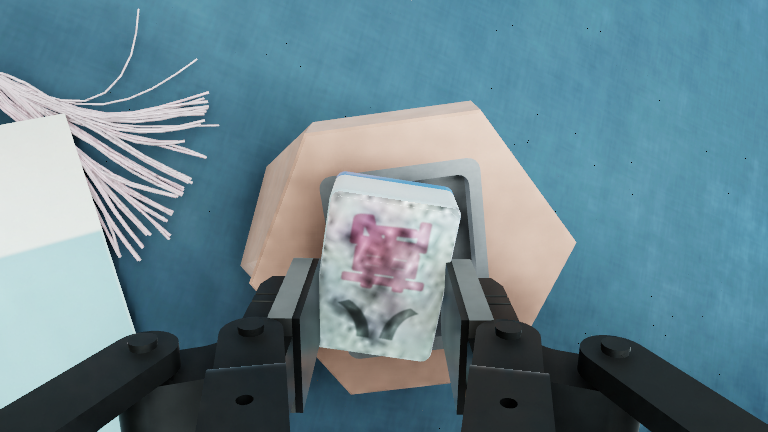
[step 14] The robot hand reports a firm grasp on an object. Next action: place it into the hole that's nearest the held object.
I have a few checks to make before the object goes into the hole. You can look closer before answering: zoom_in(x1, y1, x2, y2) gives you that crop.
zoom_in(170, 80, 510, 420)
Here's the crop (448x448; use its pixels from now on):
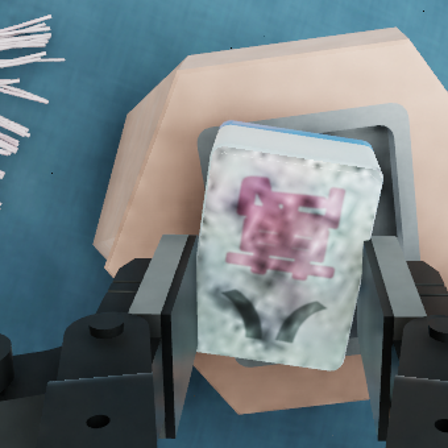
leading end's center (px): (281, 225)
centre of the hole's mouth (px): (317, 242)
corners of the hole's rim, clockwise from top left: (213, 146), (392, 123), (413, 330), (248, 350)
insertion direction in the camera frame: [0.01, -0.30, 0.95]
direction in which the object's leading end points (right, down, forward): [0.01, -0.29, 0.96]
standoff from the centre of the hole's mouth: 2.0 mm
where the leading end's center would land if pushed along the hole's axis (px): (281, 222)
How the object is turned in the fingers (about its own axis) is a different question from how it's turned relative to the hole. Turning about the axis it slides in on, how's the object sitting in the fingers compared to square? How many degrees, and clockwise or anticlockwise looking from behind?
8.7 degrees clockwise
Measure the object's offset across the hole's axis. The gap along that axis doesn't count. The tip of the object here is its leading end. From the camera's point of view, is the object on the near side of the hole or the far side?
The near side.
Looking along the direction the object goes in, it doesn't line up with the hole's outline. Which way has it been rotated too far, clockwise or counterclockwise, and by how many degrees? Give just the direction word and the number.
clockwise 16.9
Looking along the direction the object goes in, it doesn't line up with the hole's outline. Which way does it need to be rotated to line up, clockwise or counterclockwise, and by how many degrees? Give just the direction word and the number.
counterclockwise 16.9
